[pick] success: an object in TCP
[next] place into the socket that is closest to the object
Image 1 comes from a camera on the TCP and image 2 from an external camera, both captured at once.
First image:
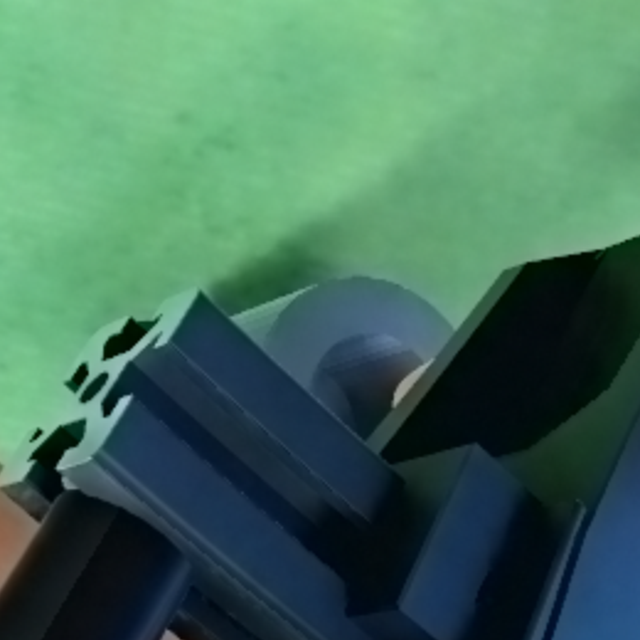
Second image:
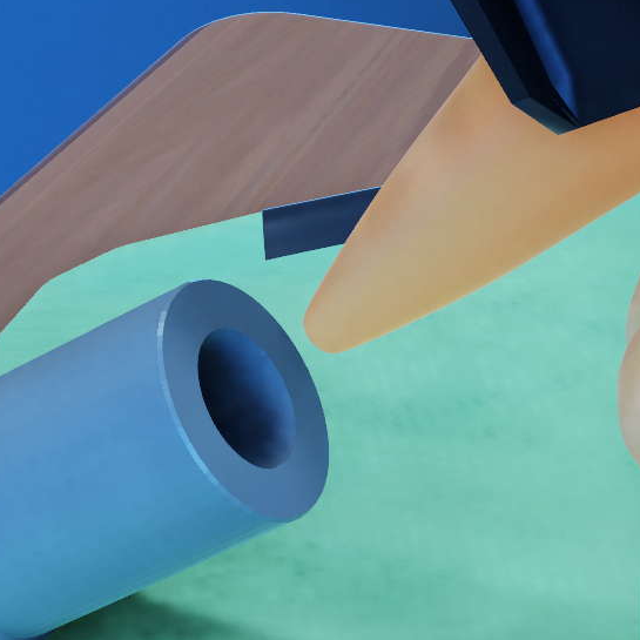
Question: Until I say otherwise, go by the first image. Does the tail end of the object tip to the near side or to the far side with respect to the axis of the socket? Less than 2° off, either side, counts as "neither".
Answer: Near side
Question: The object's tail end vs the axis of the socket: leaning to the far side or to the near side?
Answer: Near side
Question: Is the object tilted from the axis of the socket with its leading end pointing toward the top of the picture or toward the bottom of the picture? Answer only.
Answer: Up
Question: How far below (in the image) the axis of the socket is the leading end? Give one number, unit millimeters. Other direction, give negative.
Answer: 0.1
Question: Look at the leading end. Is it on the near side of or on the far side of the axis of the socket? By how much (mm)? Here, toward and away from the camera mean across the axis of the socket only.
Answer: Near side, 3.4 mm
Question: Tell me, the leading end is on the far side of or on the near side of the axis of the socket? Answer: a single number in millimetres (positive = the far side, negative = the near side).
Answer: -3.4
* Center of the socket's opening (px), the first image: (378, 411)
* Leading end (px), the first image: (414, 403)
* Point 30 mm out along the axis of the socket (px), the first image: (551, 365)
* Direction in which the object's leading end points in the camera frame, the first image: [-0.54, 0.21, 0.82]
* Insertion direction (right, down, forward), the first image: [-0.64, 0.35, 0.68]
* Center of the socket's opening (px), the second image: (247, 398)
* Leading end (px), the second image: (316, 337)
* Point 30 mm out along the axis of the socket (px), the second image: (445, 304)
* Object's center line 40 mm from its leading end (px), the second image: (544, 140)
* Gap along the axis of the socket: 11.4 mm
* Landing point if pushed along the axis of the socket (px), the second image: (243, 373)
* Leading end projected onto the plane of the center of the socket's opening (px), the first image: (354, 419)
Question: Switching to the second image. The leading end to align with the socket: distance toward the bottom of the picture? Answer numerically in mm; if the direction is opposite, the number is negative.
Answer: 2.9
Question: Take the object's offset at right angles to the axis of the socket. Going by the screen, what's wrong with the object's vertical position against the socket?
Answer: It's high
